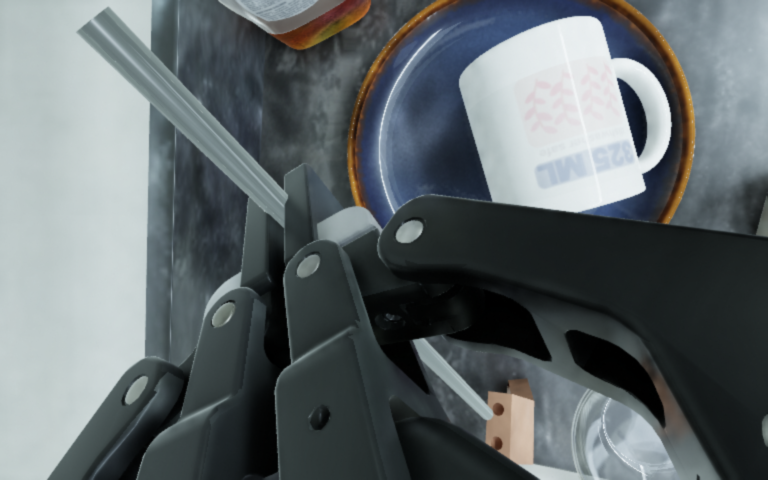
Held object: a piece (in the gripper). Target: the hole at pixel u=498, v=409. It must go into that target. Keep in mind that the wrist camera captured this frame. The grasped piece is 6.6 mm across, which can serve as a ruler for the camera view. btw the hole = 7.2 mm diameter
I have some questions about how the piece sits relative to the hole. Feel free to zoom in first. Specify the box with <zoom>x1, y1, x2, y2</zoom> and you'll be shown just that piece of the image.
<zoom>440, 370, 550, 480</zoom>
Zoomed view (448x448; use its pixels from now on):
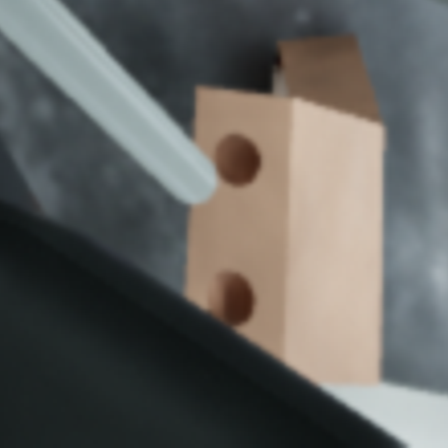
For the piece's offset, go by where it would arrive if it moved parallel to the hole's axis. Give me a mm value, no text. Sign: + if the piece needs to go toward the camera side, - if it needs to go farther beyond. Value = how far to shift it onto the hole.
-6.3
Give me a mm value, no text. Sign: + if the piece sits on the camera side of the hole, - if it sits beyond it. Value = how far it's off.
6.3
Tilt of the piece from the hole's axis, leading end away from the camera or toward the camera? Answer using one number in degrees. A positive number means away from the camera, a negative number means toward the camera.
8
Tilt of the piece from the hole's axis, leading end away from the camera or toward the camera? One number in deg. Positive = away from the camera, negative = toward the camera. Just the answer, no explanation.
8
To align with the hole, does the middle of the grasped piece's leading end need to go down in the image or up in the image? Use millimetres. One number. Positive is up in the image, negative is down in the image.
3.6
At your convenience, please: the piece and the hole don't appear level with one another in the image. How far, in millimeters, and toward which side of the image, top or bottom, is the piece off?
Toward the bottom, 3.6 mm
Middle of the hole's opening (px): (237,159)
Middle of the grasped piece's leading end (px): (192,177)
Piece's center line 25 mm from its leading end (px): (135,120)
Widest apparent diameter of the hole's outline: 53 px
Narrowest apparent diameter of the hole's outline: 46 px
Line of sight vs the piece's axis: 21°
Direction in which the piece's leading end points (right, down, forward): [0.46, 0.58, 0.68]
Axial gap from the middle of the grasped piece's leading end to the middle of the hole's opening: 27.2 mm
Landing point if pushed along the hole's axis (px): (275,195)
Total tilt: 14°
